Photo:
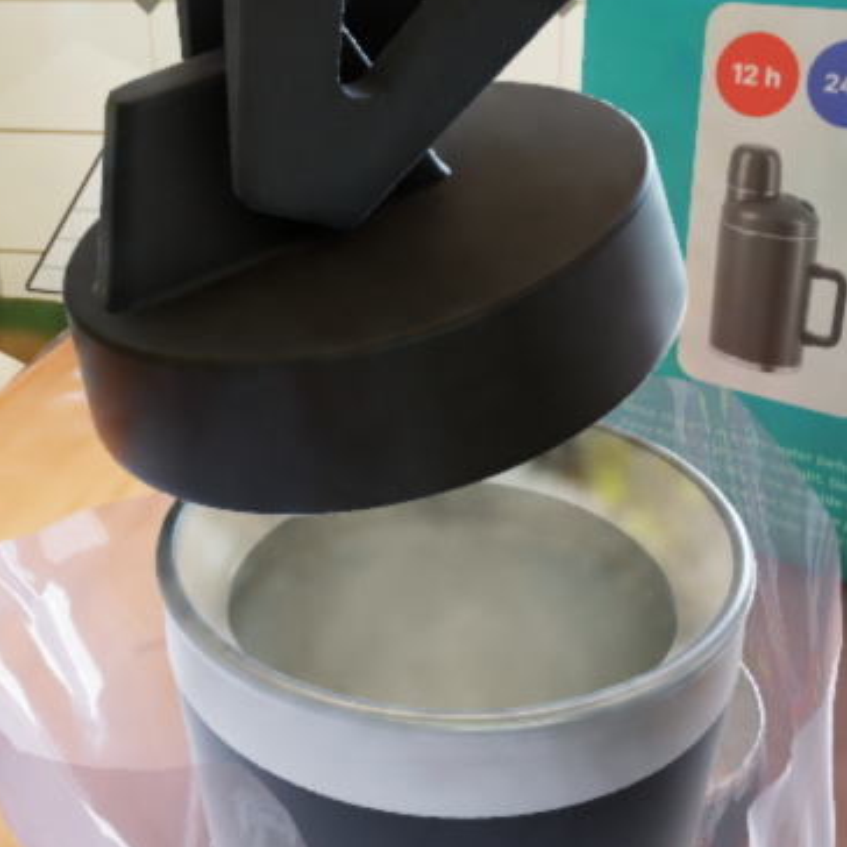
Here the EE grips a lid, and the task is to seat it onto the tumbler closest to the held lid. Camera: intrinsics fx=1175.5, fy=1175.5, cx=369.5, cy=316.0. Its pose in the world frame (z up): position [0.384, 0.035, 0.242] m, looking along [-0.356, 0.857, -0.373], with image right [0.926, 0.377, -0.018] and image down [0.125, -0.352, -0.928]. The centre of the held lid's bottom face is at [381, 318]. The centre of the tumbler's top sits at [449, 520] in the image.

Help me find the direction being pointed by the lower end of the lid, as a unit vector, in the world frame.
[0.14, 0.21, -0.97]
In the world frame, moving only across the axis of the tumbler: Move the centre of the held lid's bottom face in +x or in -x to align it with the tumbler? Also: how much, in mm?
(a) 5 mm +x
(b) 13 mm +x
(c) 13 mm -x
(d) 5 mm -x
b
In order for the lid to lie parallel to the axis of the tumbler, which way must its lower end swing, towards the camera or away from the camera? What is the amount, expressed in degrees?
Towards, 9°
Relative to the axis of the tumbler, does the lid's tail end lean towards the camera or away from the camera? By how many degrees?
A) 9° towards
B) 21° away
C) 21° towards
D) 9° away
A
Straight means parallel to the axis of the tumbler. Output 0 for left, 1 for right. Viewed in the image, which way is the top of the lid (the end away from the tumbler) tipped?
0
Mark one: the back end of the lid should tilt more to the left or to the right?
right
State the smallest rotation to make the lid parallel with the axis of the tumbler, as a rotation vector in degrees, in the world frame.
[-12, 8, 0]
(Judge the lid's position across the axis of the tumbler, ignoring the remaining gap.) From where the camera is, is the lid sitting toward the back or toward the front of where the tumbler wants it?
back
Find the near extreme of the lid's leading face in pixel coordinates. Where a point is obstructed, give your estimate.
[384, 510]
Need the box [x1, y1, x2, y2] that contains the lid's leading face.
[92, 184, 687, 518]
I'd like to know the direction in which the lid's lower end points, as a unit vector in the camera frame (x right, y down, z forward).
[0.22, 0.84, 0.49]
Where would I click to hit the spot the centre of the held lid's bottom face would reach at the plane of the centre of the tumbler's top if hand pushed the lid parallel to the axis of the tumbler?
[383, 457]
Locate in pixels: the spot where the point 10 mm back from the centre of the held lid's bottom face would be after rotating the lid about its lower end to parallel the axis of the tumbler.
[380, 242]
